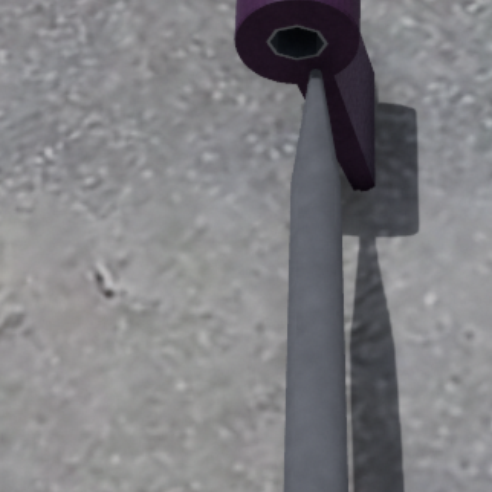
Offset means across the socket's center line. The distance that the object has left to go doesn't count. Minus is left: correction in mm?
-3 mm
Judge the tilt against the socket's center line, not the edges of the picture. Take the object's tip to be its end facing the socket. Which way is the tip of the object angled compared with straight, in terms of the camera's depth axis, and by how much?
Away from the camera, 4°
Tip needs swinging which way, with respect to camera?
Toward the camera.
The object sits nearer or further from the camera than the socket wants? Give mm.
Further, 6 mm.
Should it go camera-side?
Yes.
